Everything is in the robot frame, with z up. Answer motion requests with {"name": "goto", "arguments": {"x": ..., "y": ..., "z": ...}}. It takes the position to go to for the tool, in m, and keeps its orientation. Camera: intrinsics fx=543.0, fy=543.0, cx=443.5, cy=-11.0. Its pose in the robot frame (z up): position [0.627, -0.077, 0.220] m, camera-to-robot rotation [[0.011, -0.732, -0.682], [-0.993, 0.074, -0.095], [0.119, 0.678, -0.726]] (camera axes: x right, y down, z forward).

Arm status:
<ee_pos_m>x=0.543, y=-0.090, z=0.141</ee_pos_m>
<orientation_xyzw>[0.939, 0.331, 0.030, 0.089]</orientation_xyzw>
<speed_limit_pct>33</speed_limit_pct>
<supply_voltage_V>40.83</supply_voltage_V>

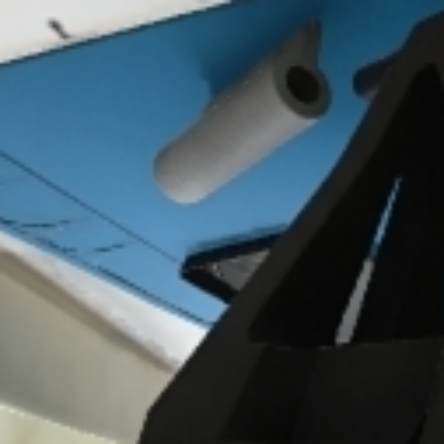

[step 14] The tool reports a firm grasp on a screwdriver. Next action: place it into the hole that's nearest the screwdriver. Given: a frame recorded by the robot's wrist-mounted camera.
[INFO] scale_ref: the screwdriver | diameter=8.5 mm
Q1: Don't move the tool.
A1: {"name": "goto", "arguments": {"x": 0.543, "y": -0.090, "z": 0.141}}
